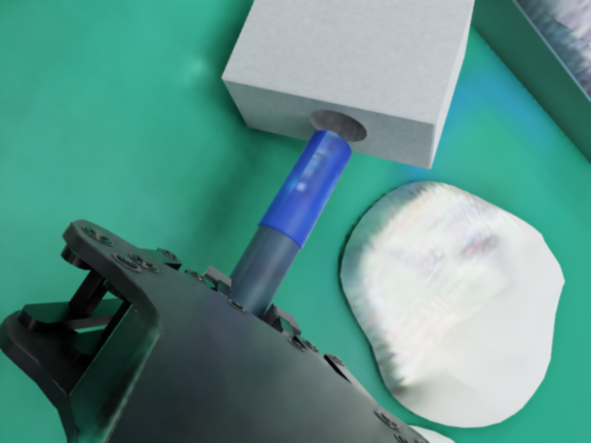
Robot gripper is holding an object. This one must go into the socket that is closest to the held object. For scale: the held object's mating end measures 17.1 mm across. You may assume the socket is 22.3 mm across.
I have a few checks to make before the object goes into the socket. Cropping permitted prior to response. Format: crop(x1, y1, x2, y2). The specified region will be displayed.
crop(190, 70, 420, 300)
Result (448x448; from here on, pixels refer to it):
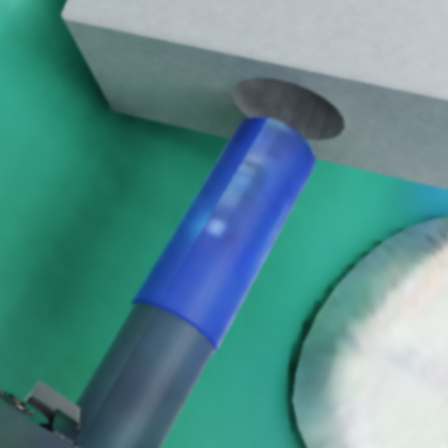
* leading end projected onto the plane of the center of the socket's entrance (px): (289, 111)
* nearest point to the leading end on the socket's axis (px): (277, 140)
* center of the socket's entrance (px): (287, 110)
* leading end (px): (279, 141)

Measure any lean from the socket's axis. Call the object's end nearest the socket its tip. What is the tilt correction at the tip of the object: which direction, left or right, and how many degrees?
Left, 9°

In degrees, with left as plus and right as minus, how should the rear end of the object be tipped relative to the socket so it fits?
-9°
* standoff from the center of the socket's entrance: 7 mm
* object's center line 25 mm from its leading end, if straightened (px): (236, 260)
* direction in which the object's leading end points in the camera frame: [0.47, -0.83, 0.32]

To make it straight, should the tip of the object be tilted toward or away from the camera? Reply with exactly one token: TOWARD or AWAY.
TOWARD
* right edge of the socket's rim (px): (343, 130)
